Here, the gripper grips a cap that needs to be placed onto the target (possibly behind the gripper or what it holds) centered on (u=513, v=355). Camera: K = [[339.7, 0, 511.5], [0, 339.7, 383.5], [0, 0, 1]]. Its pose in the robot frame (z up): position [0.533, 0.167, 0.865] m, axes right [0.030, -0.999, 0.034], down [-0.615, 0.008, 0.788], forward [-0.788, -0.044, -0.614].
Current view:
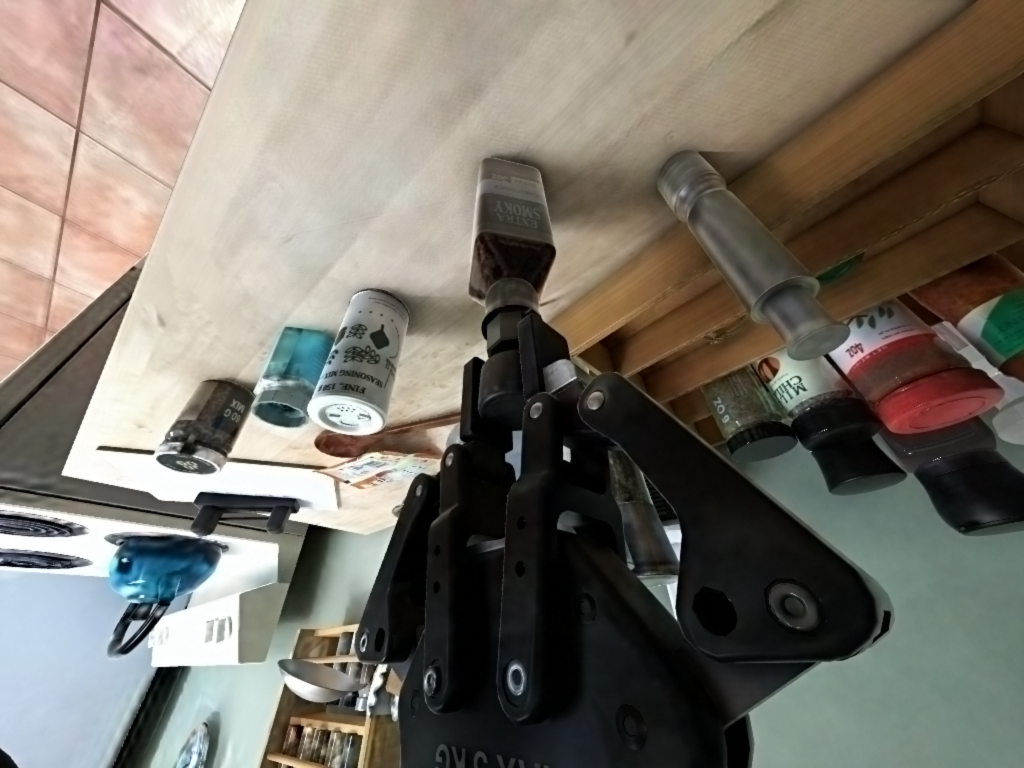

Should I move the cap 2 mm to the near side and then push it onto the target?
Yes. It's already straight, so go ahead.
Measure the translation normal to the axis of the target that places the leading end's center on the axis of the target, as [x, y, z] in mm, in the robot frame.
[2.5, 0.3, 0.0]
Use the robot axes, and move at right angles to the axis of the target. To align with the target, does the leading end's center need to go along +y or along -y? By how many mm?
0 mm
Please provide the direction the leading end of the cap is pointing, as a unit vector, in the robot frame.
[-0.01, -0.01, -1.00]
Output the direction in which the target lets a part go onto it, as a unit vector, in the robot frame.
[0.00, 0.00, -1.00]
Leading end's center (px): [515, 373]
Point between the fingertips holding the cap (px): [512, 351]
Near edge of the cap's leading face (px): [513, 349]
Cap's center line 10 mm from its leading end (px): [515, 394]
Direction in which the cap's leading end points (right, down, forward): [-0.02, -0.78, 0.62]
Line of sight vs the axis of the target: 47 degrees
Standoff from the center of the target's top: 8 mm
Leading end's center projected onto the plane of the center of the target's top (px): [514, 359]
